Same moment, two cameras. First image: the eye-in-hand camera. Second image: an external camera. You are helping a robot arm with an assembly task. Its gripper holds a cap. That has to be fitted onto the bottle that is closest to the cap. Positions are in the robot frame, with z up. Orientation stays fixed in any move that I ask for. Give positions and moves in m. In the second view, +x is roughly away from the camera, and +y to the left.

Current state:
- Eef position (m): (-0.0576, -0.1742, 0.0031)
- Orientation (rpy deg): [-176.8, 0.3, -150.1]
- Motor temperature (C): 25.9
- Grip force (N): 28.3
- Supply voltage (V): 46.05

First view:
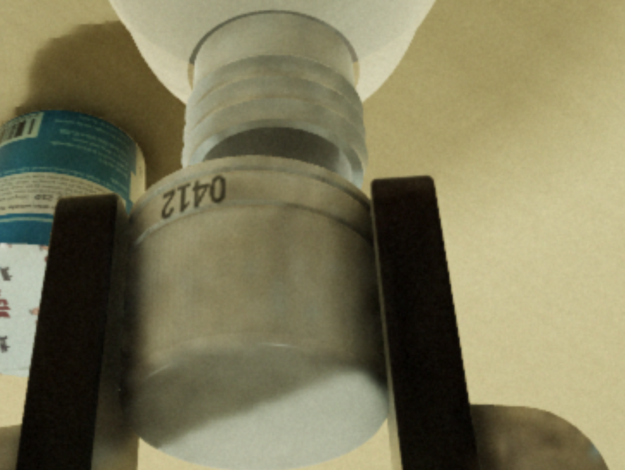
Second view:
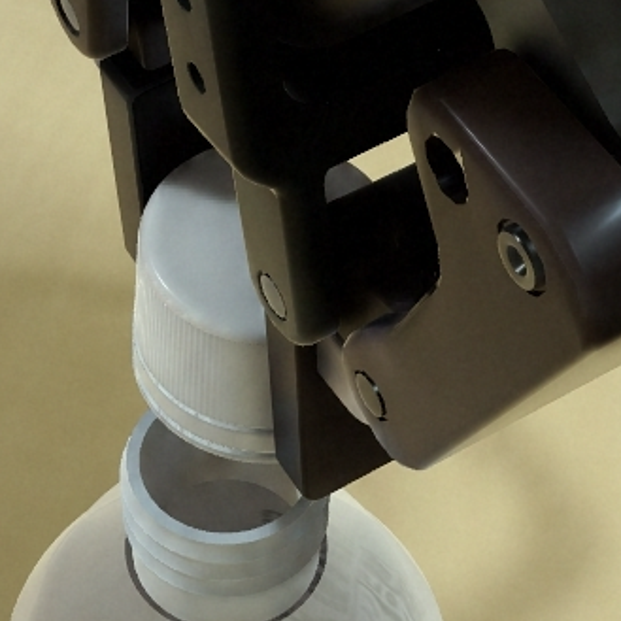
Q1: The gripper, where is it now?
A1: (-0.0576, -0.1742, 0.0031)

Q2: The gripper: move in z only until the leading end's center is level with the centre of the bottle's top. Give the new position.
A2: (-0.0576, -0.1742, -0.0121)
